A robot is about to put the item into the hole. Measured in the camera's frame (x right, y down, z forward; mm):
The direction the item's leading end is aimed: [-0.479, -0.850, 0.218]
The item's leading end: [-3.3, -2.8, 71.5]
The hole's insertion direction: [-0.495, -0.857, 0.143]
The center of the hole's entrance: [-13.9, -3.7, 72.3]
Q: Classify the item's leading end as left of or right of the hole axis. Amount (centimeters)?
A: Right, 0.87 cm
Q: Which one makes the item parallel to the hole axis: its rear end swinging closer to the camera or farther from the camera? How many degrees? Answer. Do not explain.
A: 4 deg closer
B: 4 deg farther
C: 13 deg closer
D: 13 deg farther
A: B
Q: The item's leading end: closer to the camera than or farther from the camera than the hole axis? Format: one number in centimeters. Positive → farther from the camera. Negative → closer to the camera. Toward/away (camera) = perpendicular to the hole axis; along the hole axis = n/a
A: -0.06
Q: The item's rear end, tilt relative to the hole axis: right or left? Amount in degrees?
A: Left, 1 deg
